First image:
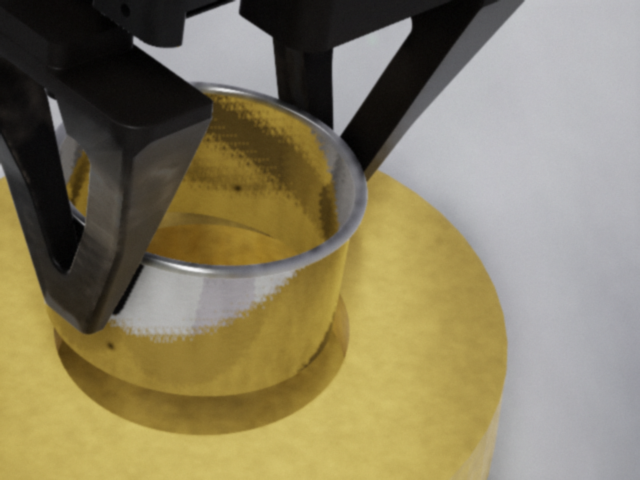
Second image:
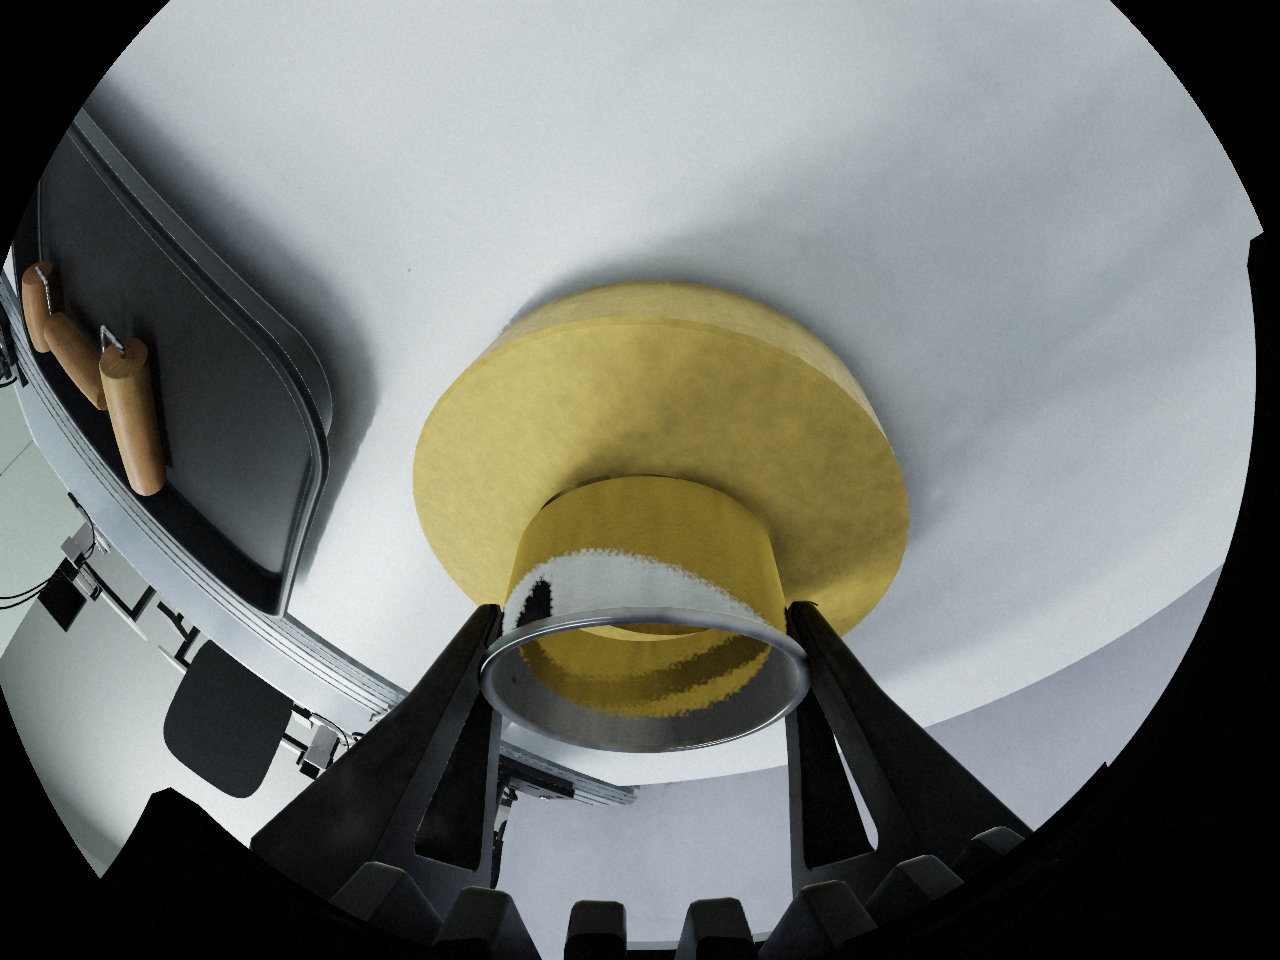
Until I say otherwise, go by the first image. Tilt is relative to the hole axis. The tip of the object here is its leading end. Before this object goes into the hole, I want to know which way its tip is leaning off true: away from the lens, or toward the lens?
Toward the lens
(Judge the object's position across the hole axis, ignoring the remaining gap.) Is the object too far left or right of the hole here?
left
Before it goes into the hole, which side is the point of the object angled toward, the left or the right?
It's angled toward the left.
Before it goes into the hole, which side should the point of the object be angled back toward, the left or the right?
It should be angled back toward the right.
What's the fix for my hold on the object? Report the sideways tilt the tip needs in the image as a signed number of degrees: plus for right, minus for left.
5°
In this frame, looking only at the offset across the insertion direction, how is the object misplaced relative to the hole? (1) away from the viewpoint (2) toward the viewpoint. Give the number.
1
